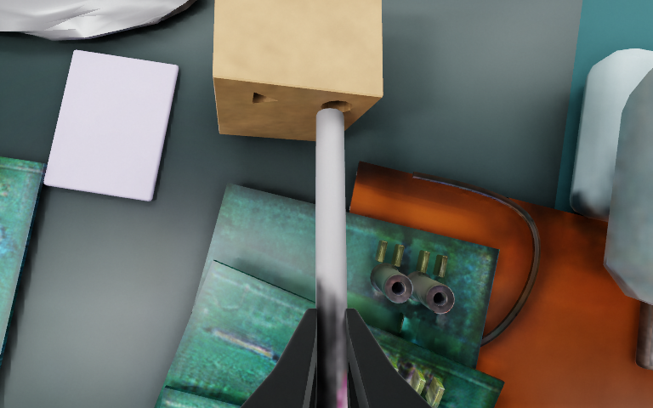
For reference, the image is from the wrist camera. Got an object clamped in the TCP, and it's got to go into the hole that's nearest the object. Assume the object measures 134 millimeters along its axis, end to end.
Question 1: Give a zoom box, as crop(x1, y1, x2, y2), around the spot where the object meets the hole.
crop(270, 80, 400, 210)
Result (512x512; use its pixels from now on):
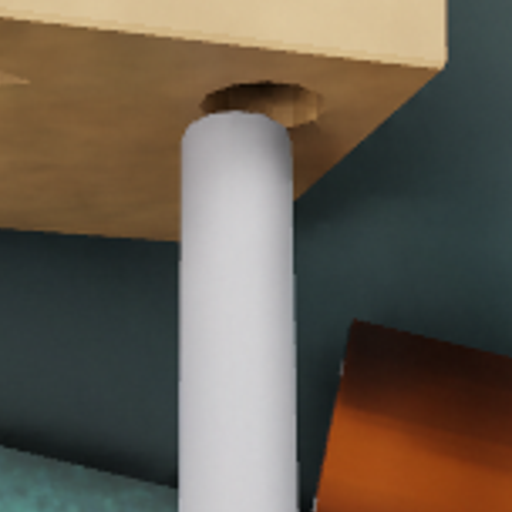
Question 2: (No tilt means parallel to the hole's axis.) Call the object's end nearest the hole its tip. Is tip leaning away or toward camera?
away
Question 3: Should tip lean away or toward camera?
toward
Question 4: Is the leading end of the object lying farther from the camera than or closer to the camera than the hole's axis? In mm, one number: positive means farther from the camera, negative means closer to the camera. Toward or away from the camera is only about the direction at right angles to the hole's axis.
+1.8
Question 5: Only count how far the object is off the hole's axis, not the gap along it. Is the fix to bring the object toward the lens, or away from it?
Toward the lens, 1.8 mm.
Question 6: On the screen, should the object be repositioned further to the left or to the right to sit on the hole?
It should be repositioned further to the right.
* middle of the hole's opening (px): [263, 106]
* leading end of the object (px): [236, 134]
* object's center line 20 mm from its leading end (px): [237, 341]
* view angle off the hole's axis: 69.0°
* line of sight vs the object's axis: 61.5°
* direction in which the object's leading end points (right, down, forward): [0.00, -0.97, 0.23]
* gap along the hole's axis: 1.9 mm
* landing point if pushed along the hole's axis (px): [236, 114]
